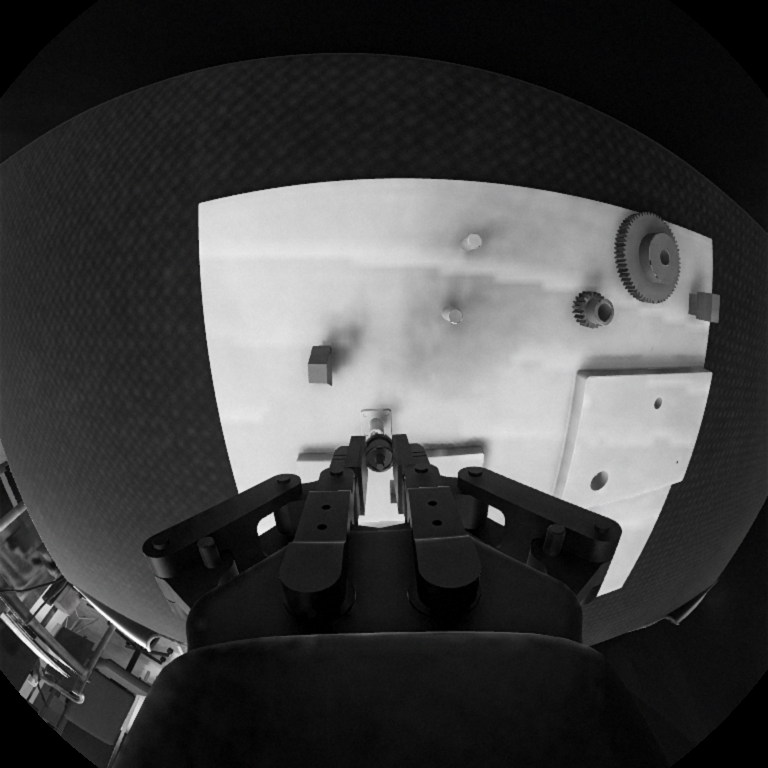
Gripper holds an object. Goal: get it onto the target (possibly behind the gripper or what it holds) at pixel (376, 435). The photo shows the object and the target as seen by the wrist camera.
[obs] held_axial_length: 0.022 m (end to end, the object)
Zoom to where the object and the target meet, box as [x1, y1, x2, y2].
[330, 400, 430, 500]
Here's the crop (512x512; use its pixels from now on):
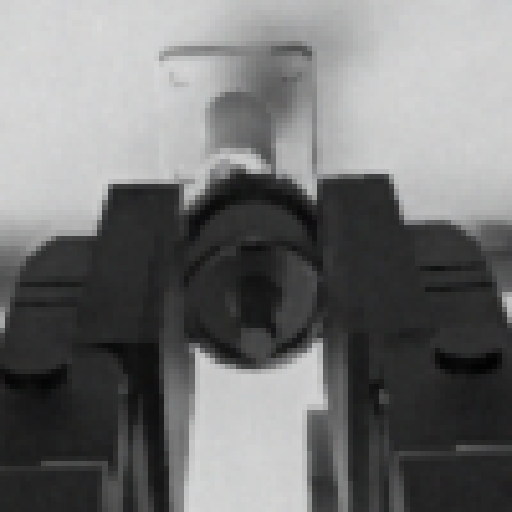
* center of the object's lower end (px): (252, 240)
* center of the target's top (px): (237, 181)
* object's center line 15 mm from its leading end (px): (254, 307)
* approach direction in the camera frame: [-0.02, -0.30, 0.96]
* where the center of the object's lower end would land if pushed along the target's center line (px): (251, 165)
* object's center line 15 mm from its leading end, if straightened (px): (254, 318)
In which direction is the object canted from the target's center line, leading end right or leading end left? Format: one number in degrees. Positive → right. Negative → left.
0
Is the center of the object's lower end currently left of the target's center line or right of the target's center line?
right
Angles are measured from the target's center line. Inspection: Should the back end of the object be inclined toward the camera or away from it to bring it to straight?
The back end should be inclined 4° away from the camera.
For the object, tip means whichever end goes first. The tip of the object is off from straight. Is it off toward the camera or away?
away
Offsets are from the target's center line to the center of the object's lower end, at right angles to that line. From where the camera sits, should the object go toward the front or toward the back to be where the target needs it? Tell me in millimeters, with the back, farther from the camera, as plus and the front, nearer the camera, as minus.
+1.9 mm
